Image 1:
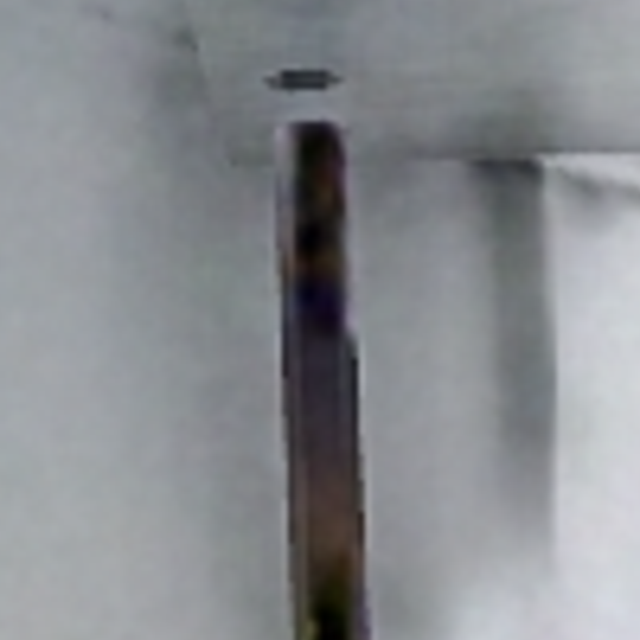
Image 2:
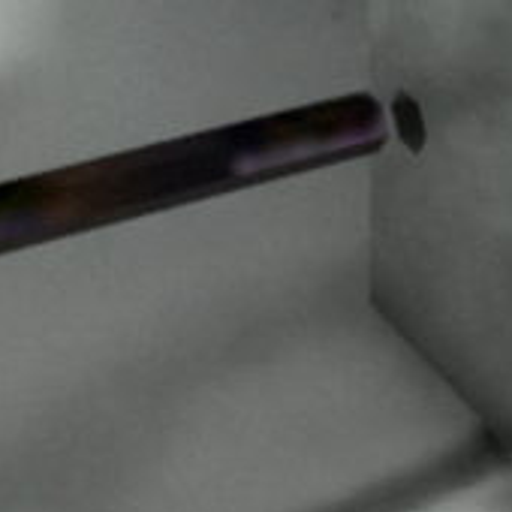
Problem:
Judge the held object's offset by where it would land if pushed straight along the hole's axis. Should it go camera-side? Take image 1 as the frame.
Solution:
No.
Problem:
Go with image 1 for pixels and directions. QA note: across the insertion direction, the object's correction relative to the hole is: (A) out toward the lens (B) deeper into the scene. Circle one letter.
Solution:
B
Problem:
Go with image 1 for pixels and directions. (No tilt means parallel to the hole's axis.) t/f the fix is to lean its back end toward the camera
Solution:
false
